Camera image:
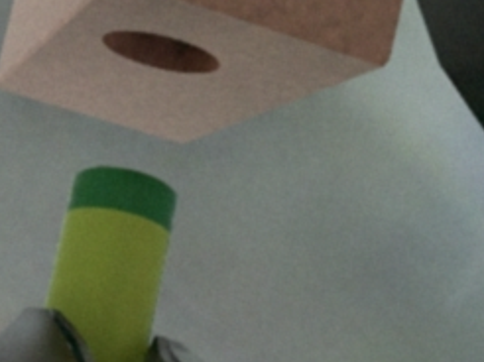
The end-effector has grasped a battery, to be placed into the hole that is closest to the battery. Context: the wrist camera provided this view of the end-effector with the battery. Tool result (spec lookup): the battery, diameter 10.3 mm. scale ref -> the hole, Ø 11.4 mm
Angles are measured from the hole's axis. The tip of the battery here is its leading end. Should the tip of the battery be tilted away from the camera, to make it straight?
No

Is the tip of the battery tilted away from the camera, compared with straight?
Yes

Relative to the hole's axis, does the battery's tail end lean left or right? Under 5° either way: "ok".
ok

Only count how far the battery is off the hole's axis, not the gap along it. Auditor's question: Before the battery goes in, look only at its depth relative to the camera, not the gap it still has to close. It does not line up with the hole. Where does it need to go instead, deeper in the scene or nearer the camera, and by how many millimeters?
Nearer the camera, 2 mm

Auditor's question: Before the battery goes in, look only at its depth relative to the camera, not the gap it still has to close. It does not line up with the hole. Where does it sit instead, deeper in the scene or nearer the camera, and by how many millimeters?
Deeper in the scene, 2 mm

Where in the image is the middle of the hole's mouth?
(160, 52)

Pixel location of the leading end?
(128, 175)

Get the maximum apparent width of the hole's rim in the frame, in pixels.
121 px

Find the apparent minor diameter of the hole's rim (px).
33 px

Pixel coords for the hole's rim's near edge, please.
(164, 35)

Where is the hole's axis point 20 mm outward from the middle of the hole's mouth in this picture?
(111, 258)

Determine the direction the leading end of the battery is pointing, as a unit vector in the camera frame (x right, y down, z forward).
[0.20, -0.95, 0.22]

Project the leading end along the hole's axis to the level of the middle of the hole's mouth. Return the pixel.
(156, 57)
